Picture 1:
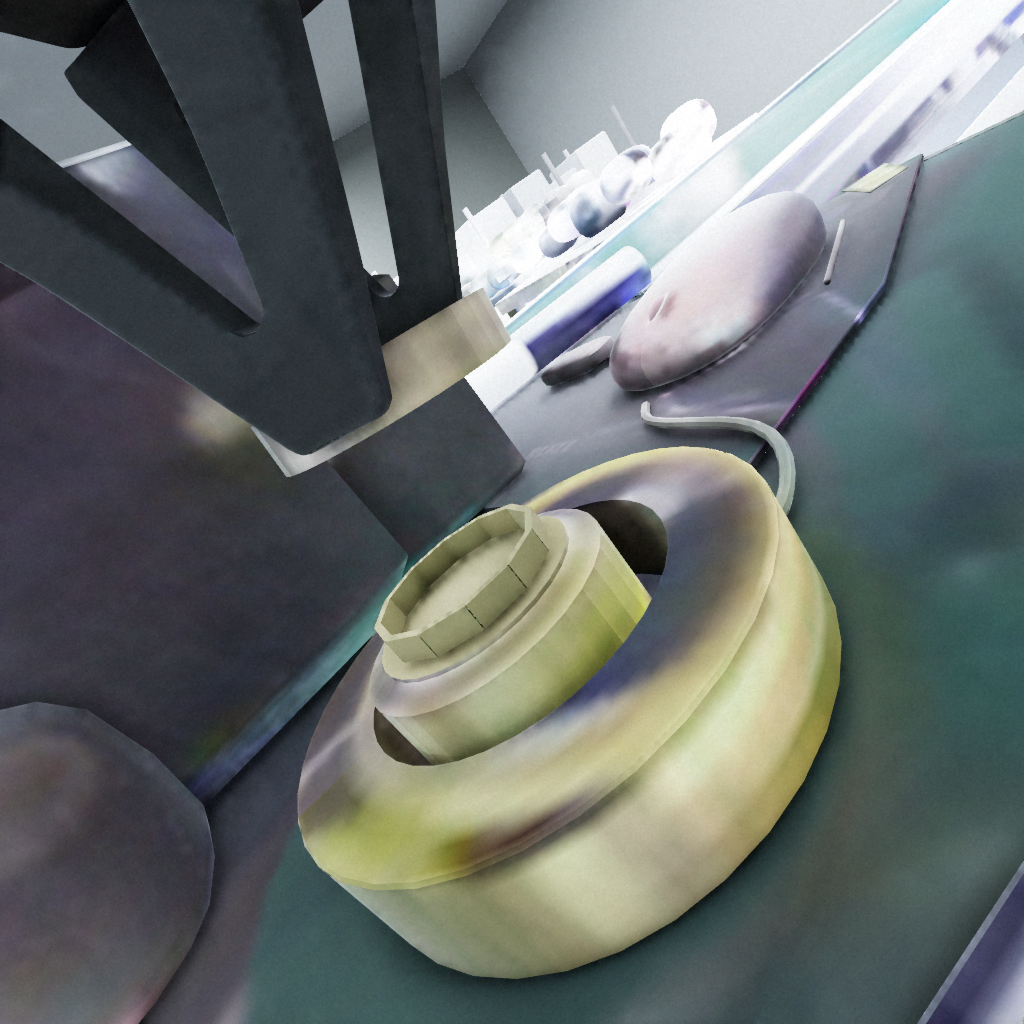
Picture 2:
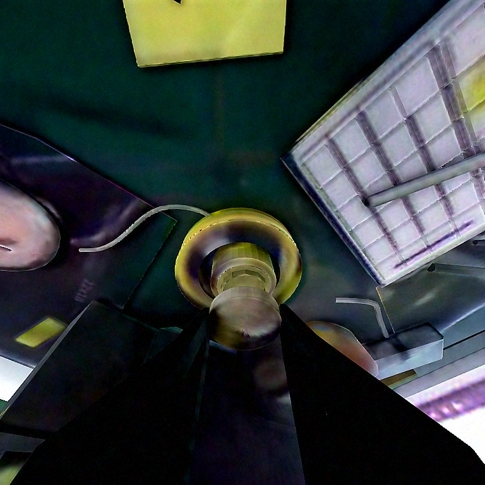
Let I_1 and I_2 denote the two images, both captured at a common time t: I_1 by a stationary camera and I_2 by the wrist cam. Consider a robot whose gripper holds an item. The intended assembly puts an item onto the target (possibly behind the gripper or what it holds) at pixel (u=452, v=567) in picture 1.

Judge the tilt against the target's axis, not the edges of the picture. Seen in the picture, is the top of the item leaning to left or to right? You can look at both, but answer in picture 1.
right

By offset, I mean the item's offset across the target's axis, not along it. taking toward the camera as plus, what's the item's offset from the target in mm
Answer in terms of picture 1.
+4.2 mm

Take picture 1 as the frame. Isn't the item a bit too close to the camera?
Yes

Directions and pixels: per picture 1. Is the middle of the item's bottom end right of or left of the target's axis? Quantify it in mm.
right, 10.0 mm

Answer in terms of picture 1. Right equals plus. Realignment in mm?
-10.0 mm

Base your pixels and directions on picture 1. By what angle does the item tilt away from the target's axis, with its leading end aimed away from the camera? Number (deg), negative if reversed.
0.0

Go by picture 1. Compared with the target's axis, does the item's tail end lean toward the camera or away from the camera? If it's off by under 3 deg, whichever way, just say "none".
none
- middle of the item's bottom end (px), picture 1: (399, 405)
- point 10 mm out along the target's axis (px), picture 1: (416, 524)
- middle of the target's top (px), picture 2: (244, 292)
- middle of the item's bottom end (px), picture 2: (244, 314)
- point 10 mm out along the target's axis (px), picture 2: (245, 303)
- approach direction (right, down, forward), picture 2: [-0.05, -0.51, 0.86]
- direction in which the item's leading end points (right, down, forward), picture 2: [0.00, -0.44, 0.90]
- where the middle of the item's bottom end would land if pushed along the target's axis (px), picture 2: (241, 281)
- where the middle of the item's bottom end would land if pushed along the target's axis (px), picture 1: (503, 536)

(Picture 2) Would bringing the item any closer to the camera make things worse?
Yes
